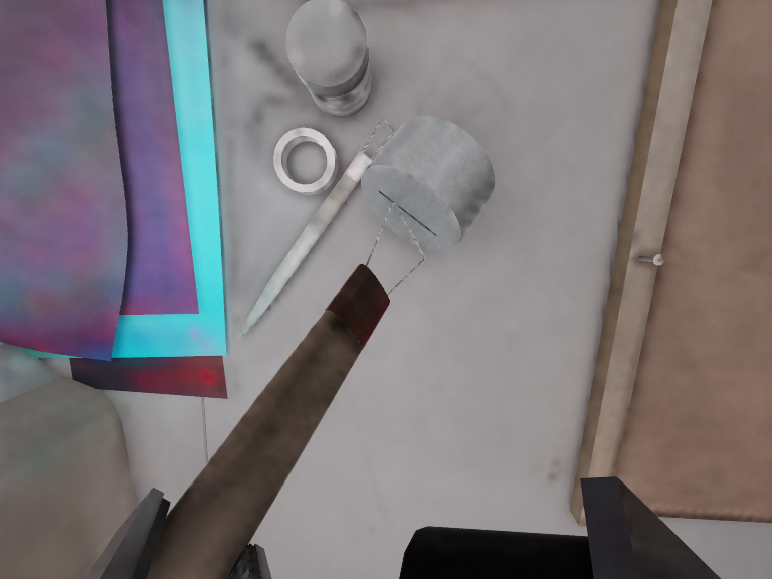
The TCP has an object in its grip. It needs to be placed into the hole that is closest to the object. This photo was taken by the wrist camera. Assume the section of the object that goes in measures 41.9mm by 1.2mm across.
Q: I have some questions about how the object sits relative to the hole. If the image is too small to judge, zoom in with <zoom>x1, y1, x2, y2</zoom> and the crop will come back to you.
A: <zoom>190, 110, 550, 470</zoom>
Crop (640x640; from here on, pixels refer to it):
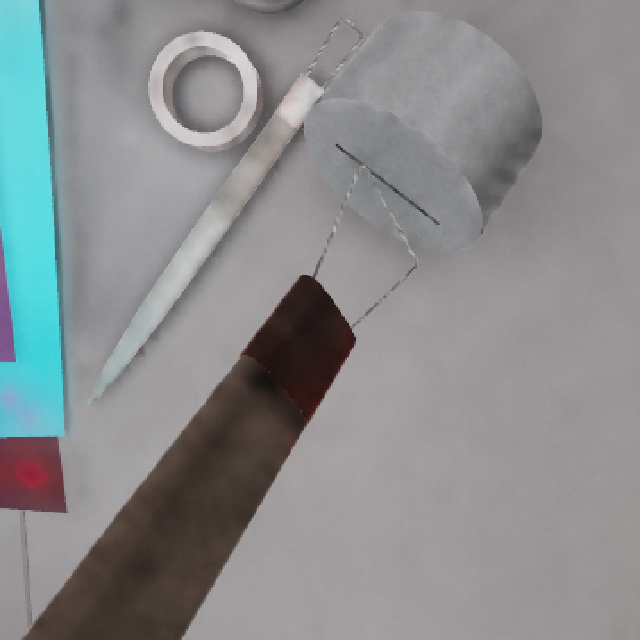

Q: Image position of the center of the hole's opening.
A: (388, 184)

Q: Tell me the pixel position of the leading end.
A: (392, 214)

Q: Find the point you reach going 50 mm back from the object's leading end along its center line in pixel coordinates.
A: (324, 314)

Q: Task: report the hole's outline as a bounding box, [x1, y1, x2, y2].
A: [335, 144, 438, 224]

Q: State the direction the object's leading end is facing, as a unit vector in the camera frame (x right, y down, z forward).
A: [0.43, -0.68, 0.60]

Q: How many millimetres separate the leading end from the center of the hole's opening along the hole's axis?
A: 6 mm

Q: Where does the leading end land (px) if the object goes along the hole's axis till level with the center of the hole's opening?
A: (402, 201)

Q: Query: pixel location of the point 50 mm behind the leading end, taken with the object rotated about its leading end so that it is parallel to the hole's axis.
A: (306, 333)

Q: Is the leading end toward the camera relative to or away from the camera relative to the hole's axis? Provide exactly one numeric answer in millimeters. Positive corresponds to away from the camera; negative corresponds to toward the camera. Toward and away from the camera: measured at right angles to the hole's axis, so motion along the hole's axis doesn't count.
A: +3

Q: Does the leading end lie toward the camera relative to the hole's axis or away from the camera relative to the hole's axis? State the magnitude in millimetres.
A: Away, 3 mm

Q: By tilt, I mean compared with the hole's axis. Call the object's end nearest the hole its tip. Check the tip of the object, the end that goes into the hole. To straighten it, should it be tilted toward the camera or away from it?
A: Toward the camera

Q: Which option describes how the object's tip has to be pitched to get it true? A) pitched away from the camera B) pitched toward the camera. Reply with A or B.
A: B

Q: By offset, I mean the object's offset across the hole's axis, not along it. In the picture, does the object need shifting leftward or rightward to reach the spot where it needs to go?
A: It needs shifting leftward.

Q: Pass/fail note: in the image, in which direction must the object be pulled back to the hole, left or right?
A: Left

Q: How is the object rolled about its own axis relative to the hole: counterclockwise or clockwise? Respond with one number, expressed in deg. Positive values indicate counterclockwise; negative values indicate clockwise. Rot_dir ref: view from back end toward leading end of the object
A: -30.4

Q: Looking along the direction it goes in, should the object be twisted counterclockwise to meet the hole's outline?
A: Yes.
